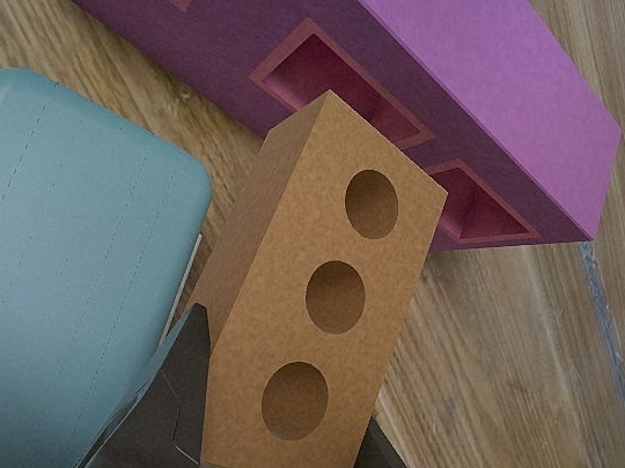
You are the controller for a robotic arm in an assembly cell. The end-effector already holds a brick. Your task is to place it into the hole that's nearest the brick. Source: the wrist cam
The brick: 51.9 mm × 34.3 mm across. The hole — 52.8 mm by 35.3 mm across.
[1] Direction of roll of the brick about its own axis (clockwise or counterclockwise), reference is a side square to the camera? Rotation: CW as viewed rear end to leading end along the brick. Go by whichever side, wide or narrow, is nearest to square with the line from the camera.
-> clockwise
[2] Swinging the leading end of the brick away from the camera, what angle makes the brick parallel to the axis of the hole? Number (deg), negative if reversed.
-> -1
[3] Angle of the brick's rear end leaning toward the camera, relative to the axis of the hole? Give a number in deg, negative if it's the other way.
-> 1
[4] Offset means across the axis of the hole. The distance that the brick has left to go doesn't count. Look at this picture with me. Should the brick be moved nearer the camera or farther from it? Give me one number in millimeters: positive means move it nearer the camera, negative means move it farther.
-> -13.4 mm
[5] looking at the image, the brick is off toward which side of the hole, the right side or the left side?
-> the right side
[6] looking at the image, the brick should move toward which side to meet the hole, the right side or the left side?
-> the left side
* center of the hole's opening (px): [339, 106]
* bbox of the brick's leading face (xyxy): [269, 88, 449, 209]
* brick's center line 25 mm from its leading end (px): [329, 226]
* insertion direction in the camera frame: [0.39, -0.90, 0.20]
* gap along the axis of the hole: 2.63 cm
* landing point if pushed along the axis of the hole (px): [382, 95]
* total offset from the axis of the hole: 1.86 cm
